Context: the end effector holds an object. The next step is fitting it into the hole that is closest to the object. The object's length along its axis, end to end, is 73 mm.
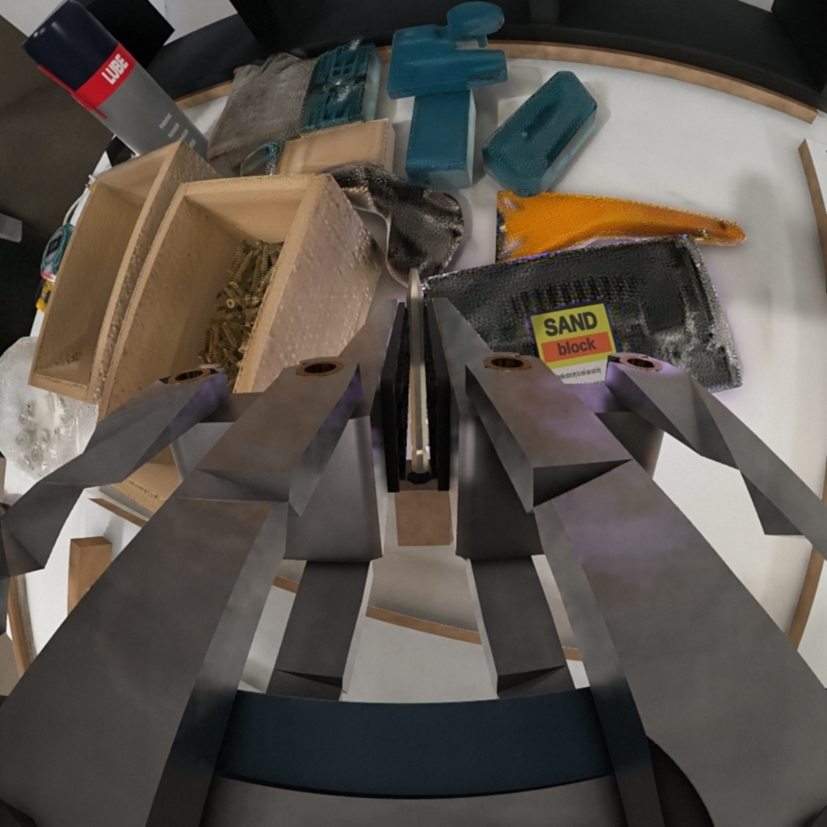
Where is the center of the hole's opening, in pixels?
(419, 476)

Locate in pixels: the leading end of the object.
(420, 468)

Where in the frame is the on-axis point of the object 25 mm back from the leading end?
(418, 410)

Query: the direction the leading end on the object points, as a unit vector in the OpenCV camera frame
[0.03, 0.86, 0.52]

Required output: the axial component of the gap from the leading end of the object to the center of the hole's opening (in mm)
2

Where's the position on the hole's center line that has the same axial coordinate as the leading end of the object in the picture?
(419, 472)

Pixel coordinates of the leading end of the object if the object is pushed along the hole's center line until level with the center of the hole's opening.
(420, 472)

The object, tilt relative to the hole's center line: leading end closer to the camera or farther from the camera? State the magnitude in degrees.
5° farther

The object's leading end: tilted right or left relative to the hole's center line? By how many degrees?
0°
